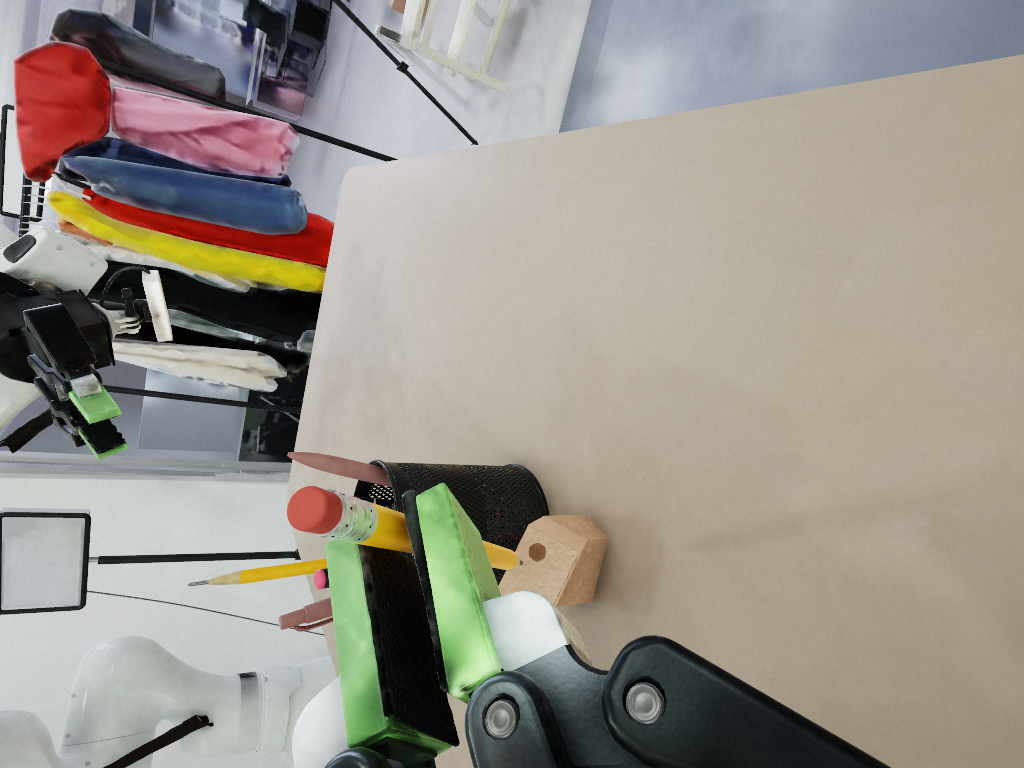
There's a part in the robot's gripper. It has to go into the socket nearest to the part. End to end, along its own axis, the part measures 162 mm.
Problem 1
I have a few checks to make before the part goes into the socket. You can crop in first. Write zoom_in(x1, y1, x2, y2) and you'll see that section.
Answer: zoom_in(480, 510, 580, 610)
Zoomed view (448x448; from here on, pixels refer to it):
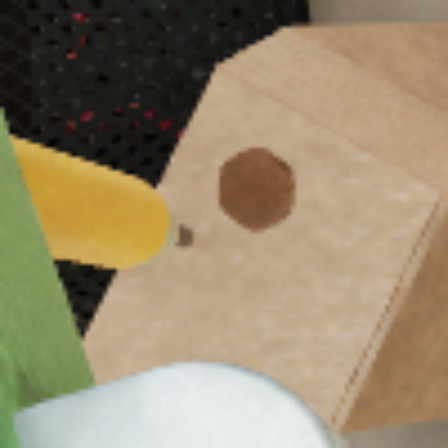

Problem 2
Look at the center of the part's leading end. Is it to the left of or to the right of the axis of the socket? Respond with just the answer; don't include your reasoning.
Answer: left

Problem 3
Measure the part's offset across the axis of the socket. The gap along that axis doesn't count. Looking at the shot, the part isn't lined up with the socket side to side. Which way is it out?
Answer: Left
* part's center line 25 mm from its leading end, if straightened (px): [124, 290]
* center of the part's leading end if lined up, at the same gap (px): [221, 220]
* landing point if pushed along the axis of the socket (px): [223, 205]

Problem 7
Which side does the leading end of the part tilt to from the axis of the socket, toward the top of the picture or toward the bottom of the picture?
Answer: down
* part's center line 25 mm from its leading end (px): [128, 222]
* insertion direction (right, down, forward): [0.22, 0.14, 0.96]
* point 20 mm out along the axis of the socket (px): [218, 223]
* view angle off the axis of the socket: 14°
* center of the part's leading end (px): [186, 237]
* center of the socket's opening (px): [256, 189]

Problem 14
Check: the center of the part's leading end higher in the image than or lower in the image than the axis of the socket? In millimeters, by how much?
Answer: lower, 1.7 mm

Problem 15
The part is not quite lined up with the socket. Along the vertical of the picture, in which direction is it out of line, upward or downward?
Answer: Downward
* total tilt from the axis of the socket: 12°
